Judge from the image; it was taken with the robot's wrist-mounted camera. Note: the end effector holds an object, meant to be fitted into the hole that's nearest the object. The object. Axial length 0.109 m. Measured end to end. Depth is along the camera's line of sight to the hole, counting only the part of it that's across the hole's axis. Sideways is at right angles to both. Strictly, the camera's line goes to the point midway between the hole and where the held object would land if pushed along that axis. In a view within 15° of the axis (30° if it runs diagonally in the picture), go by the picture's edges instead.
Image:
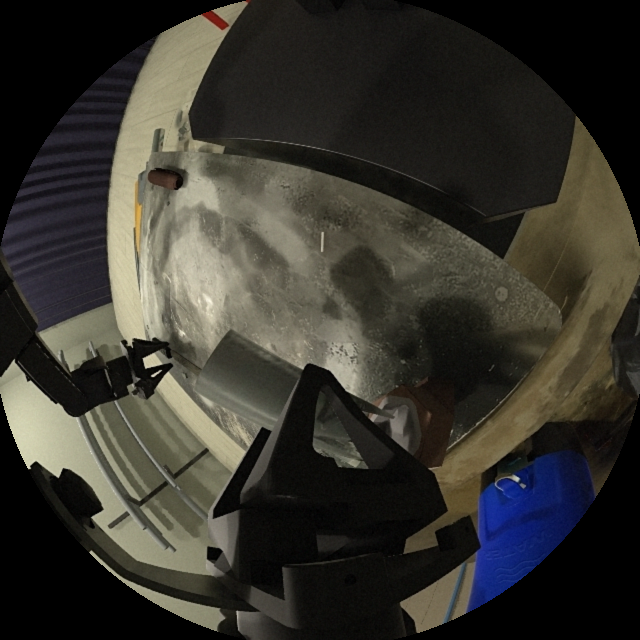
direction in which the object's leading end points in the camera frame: [0.84, 0.50, 0.21]
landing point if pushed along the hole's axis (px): [390, 438]

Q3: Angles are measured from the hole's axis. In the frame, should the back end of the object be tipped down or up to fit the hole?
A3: down

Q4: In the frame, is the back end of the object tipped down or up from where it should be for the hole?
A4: up
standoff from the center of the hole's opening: 12 mm
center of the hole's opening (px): [391, 432]
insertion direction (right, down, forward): [0.88, 0.34, 0.32]
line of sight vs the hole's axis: 46 deg
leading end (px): [376, 437]

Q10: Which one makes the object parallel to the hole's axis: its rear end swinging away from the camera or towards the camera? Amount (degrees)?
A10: 1 deg towards
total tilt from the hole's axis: 11 deg
